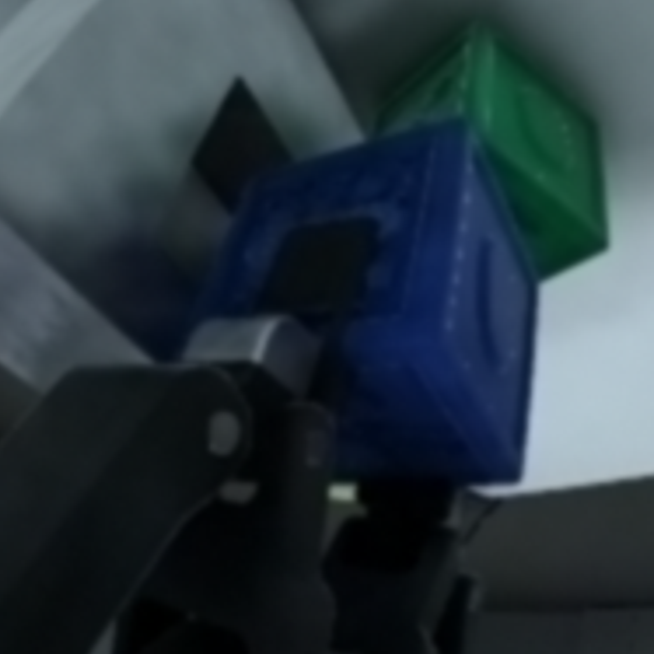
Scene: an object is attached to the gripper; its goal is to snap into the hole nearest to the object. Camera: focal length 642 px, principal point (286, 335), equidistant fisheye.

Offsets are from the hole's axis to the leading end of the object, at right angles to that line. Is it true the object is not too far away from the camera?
Yes
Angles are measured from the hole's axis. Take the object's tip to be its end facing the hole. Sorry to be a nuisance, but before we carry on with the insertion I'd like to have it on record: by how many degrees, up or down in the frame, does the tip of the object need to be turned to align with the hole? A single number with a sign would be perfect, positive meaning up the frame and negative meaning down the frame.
+4°
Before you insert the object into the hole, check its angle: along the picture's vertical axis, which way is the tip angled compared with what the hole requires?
Down
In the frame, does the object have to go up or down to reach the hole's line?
It has to go up in the frame.
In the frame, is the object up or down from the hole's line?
It's down from the line in the frame.
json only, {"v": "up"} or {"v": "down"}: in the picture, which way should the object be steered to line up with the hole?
{"v": "up"}
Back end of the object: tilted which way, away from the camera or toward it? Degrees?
Toward the camera, 4°
